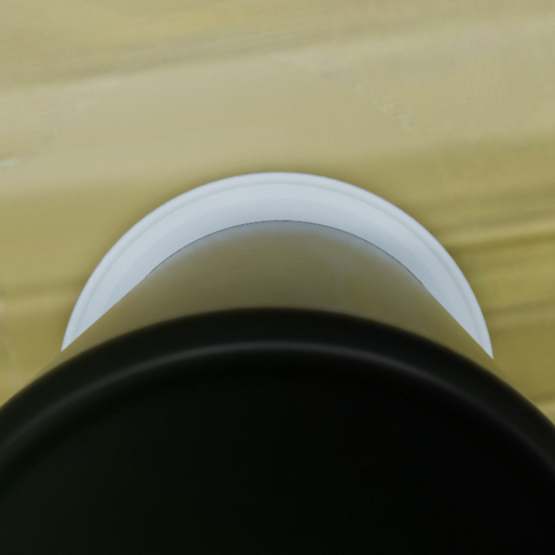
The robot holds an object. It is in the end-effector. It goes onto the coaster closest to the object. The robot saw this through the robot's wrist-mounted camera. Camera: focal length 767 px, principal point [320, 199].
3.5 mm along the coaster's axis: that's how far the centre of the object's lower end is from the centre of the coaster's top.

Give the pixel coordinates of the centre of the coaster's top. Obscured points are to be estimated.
[278, 392]
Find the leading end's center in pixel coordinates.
[281, 404]
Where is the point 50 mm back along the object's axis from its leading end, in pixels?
[276, 511]
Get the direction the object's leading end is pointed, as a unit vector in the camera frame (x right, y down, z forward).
[-0.04, -0.06, 1.00]
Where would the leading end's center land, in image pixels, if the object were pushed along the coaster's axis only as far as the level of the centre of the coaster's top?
[281, 400]
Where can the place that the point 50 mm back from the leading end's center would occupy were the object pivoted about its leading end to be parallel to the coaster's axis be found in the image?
[277, 495]
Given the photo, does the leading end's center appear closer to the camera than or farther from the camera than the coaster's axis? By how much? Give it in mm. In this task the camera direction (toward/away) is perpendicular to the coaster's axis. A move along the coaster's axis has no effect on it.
Farther, 2 mm
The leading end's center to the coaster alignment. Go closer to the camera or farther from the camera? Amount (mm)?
Closer, 2 mm
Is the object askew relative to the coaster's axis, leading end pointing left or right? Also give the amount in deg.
0°
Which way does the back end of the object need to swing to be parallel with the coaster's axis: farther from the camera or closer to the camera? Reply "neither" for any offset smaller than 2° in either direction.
Closer
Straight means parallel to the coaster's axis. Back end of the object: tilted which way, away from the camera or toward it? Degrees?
Away from the camera, 3°
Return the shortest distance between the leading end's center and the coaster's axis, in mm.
2 mm
